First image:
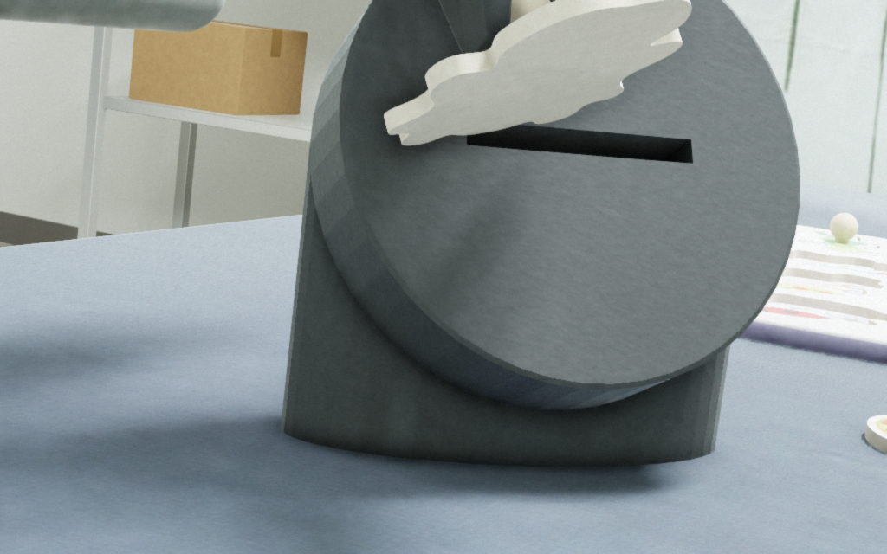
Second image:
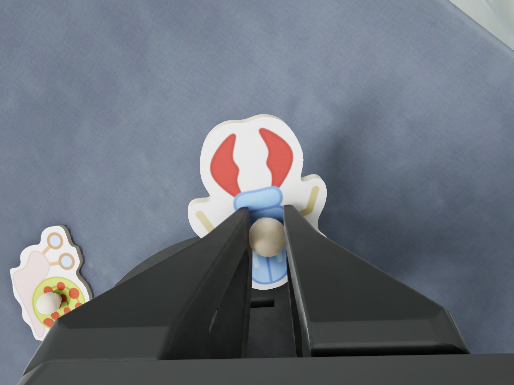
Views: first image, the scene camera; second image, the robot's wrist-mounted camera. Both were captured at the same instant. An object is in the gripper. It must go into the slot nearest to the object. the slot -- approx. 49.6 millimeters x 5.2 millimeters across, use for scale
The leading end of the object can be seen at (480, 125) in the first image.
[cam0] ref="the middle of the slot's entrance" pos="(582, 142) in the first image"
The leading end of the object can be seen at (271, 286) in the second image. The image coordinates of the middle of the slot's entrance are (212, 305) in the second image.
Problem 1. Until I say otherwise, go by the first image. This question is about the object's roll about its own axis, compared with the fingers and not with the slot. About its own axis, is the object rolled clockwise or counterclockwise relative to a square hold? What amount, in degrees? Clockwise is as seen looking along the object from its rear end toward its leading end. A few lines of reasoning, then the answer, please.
Across its leading end, its midline runs from (478, 117) to (482, 133)
Square in the fingers, that would run from (479, 117) to (480, 133)
So it's rolled about 13° counterclockwise
Answer: counterclockwise, 13°

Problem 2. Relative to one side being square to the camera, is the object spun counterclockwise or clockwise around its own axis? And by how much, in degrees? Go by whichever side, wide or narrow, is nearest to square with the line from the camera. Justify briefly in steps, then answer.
Across its leading end, its midline runs from (478, 117) to (482, 133)
Square to the camera, that would run from (474, 118) to (486, 132)
So it's rolled about 28° clockwise
Answer: clockwise, 28°

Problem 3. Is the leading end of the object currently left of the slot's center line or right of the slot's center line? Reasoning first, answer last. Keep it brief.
Leading end at (480, 125), slot at (582, 142)
Gap along the axis ≈ 7.0 mm
Pushed straight in, it lands at (467, 137)
Its miss has a component of 115.3 px left
Scale that way ≈ 4.71 px/mm
Offset = 115.3 / 4.71 = 24.5 mm
Answer: left

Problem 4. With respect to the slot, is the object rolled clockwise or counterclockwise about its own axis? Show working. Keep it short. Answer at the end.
Across its leading end, its midline runs from (478, 117) to (482, 133)
Matched to the slot, that would run from (480, 117) to (480, 133)
So it's rolled about 14° counterclockwise
Answer: counterclockwise

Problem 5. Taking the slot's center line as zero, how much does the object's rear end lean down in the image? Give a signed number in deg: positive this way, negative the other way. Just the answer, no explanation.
+2

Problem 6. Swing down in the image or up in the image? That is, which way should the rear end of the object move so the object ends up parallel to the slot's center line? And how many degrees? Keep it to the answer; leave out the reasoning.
up, 2°
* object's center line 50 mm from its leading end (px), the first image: (588, 32)
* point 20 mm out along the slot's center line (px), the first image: (625, 107)
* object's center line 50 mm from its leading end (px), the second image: (252, 168)
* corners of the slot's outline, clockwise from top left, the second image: (154, 303), (274, 296), (274, 306), (150, 313)
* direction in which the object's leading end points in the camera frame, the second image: [0.14, 0.87, 0.46]
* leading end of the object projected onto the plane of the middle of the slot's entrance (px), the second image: (273, 299)

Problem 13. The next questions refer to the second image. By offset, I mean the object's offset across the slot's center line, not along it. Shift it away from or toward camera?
Away

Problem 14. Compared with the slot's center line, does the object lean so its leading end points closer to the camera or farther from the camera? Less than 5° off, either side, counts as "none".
none
